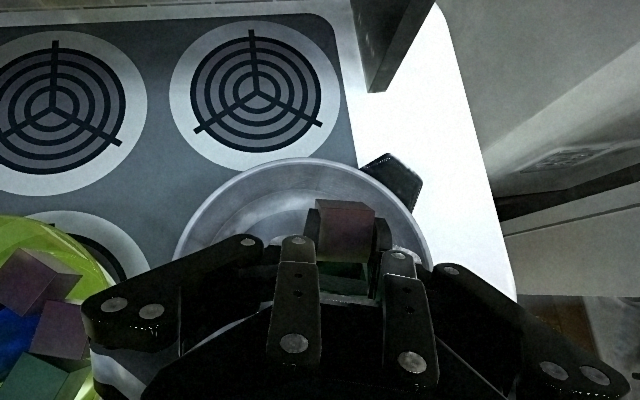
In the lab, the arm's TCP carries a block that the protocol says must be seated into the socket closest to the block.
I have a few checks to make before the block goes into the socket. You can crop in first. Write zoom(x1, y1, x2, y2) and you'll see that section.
zoom(260, 190, 400, 330)
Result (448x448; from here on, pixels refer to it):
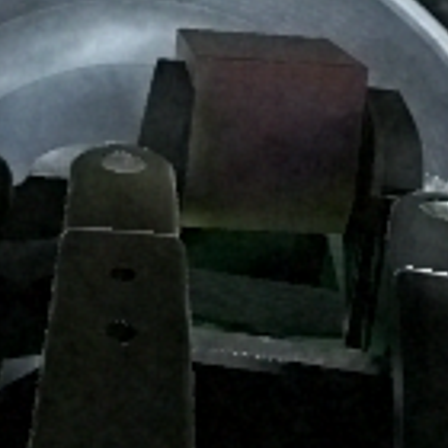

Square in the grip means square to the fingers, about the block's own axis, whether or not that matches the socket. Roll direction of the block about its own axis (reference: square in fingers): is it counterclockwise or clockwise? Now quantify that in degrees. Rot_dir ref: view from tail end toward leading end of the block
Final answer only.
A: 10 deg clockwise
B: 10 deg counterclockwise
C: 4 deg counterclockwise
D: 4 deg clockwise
B

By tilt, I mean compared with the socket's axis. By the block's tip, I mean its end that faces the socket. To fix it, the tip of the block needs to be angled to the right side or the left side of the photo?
It needs to be angled to the left side.

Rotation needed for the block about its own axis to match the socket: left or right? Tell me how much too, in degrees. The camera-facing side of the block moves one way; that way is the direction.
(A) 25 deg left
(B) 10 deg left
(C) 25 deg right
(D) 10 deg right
B

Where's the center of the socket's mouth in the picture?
[252, 248]

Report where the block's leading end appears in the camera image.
[251, 204]

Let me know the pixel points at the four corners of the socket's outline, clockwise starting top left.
[176, 212], [327, 235], [339, 290], [166, 264]

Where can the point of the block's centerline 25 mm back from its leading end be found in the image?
[267, 47]

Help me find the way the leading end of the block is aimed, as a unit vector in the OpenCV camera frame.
[-0.09, 0.98, 0.15]

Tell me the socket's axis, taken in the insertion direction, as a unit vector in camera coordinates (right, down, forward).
[-0.14, 0.98, 0.15]

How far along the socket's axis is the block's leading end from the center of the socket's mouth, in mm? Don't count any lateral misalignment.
8 mm

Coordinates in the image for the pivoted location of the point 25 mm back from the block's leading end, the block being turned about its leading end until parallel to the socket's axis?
[275, 48]
